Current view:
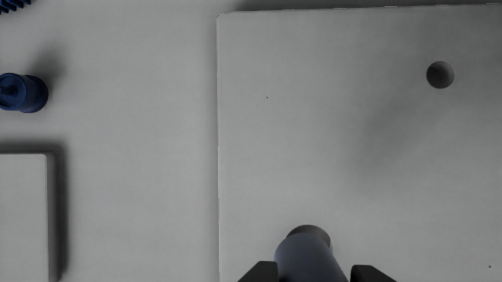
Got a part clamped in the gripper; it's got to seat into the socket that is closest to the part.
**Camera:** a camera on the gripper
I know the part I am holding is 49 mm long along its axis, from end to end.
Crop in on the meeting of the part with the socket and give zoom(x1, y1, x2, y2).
zoom(210, 122, 370, 282)
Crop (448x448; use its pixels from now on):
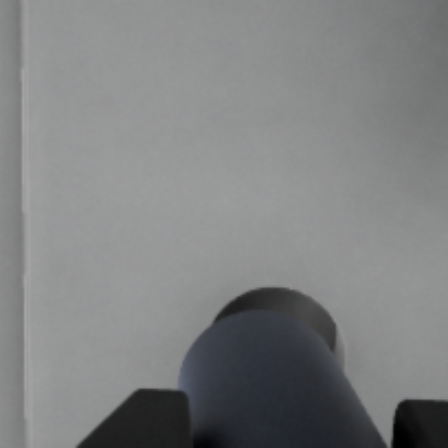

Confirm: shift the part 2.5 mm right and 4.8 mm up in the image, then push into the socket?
No. That move goes the wrong way. Swing the part's back end 4 deg left, pivoting on its leading end. Shift the part 2.5 mm right and 4.8 mm down in the image. Then guide it straight in.
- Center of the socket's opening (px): [274, 356]
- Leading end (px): [259, 390]
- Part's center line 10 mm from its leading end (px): [268, 417]
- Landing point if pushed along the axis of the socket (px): [254, 317]
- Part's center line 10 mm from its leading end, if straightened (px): [261, 420]
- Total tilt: 4 deg
